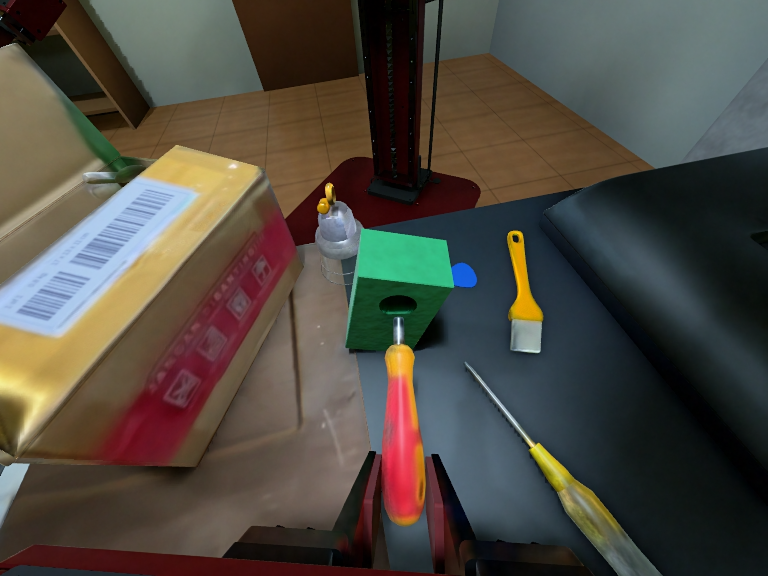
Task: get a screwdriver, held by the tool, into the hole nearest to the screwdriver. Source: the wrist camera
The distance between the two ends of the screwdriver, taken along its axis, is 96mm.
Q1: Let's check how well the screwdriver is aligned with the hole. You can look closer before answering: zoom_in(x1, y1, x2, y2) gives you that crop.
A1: zoom_in(320, 270, 470, 420)
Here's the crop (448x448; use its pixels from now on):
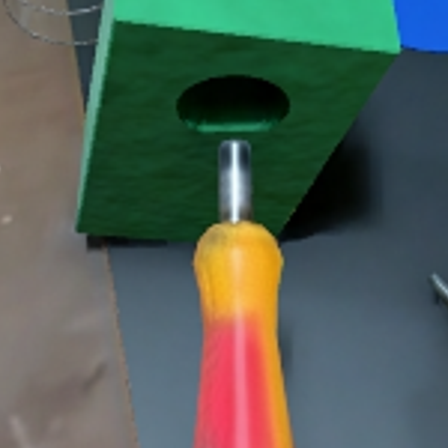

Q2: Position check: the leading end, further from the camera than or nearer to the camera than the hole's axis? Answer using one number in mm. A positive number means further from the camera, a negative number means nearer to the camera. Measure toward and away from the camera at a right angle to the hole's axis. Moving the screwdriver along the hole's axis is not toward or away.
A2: 2.2

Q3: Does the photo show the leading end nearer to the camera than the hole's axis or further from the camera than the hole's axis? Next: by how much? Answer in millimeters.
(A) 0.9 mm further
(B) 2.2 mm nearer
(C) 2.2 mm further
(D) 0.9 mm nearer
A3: C

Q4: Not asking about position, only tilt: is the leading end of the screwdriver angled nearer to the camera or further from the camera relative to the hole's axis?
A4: nearer

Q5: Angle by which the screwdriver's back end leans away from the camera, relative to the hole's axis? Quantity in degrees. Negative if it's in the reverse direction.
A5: 13

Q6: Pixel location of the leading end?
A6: (234, 143)

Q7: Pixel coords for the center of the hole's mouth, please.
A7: (232, 107)

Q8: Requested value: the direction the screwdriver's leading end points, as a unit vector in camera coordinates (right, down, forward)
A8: [-0.01, -0.92, 0.39]

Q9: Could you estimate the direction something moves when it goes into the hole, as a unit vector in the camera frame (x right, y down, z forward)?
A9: [0.01, -0.81, 0.58]

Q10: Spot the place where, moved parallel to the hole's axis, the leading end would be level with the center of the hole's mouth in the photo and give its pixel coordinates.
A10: (233, 113)

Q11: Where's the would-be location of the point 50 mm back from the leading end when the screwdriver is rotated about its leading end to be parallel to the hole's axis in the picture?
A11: (241, 417)

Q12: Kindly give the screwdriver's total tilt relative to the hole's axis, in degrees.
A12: 13°
